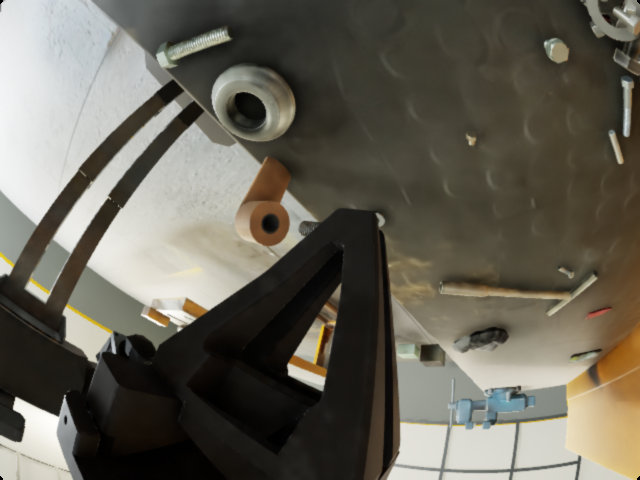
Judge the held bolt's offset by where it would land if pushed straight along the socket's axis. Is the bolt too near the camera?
Yes
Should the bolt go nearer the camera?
No
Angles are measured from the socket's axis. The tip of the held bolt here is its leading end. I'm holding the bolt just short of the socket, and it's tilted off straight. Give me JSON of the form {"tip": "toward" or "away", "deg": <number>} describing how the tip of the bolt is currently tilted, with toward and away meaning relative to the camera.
{"tip": "toward", "deg": 21}
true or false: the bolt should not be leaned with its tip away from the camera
false
